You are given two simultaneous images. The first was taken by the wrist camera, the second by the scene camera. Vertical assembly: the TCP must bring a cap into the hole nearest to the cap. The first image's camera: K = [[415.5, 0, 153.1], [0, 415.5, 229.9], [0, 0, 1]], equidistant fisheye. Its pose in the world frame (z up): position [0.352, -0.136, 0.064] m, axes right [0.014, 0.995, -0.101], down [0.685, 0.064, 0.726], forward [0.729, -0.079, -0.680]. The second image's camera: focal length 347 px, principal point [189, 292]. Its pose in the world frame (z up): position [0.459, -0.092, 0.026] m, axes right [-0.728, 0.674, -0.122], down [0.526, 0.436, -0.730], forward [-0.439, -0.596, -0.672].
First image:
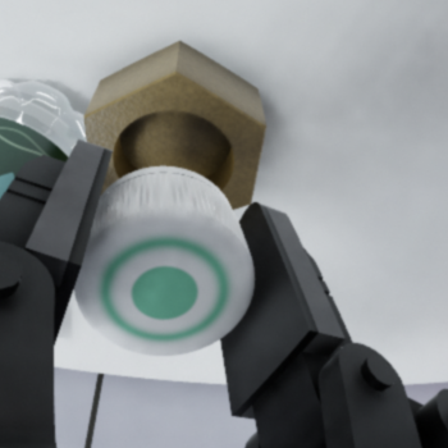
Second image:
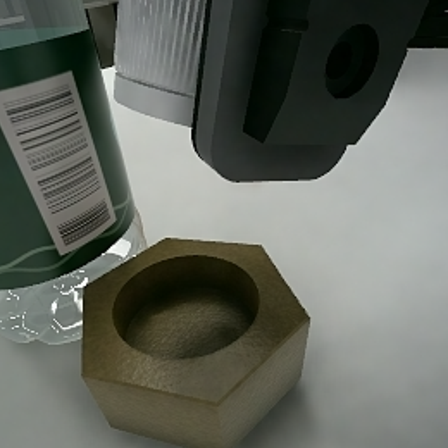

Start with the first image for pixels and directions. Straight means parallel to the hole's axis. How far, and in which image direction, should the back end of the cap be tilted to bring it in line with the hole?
5° to the left

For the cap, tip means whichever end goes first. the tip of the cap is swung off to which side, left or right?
left

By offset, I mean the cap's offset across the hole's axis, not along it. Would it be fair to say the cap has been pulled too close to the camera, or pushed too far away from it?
pulled

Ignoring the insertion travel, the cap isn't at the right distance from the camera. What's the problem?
It's too close to the camera.

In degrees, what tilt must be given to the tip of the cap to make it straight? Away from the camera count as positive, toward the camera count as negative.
-20°
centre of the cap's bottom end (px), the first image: [162, 236]
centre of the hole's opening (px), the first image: [173, 163]
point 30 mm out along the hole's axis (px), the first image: [164, 241]
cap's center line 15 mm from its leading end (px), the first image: [164, 278]
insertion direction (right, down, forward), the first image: [0.10, -0.73, 0.68]
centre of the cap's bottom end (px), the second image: [200, 115]
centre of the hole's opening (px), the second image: [184, 299]
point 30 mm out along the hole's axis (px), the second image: [162, 178]
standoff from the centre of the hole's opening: 37.6 mm
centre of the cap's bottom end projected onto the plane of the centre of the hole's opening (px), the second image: [215, 277]
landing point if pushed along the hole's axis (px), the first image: [174, 133]
